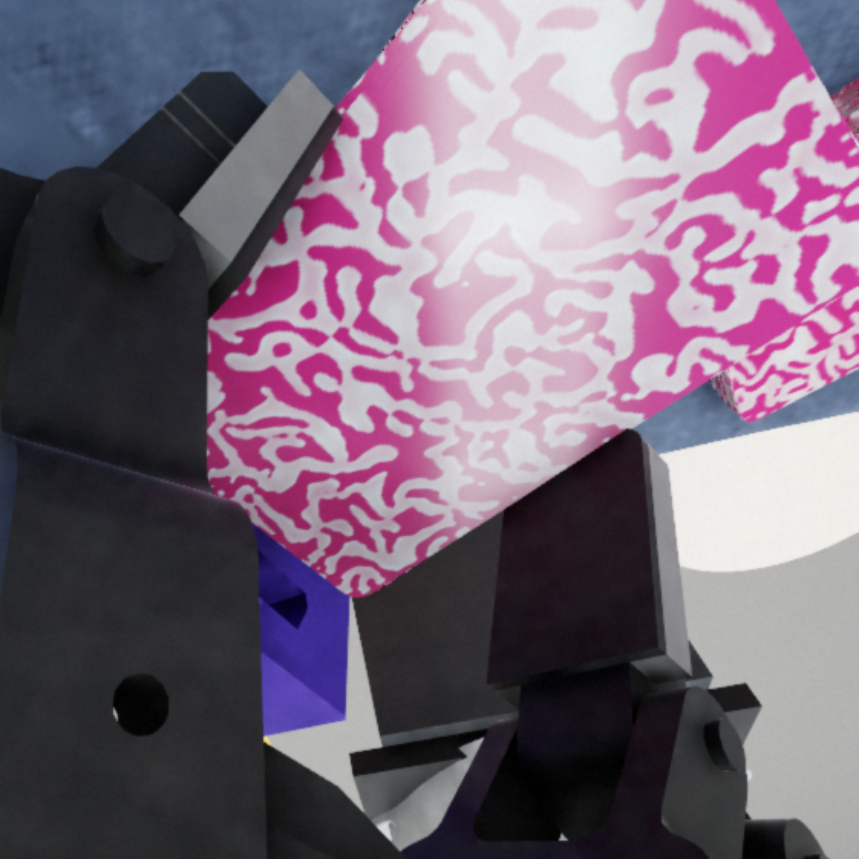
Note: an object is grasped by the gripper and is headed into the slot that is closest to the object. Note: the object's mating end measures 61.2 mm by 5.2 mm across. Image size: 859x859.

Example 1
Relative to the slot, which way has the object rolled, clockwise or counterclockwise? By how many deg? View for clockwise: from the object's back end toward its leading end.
8° clockwise
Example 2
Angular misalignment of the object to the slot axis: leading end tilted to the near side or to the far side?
far side
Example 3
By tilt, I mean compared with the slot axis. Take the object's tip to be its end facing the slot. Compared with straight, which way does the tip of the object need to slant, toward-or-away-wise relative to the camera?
Toward the camera
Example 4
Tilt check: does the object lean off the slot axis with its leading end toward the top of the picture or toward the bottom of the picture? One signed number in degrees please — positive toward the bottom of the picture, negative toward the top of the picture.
+15
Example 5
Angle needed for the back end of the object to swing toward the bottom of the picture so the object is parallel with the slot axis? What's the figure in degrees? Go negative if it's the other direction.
+15
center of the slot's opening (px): [203, 525]
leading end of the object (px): [241, 508]
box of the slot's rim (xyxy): [56, 400, 307, 623]
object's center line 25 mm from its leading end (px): [343, 418]
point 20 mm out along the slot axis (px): [294, 486]
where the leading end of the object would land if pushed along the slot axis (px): [203, 524]
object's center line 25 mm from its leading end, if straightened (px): [367, 454]
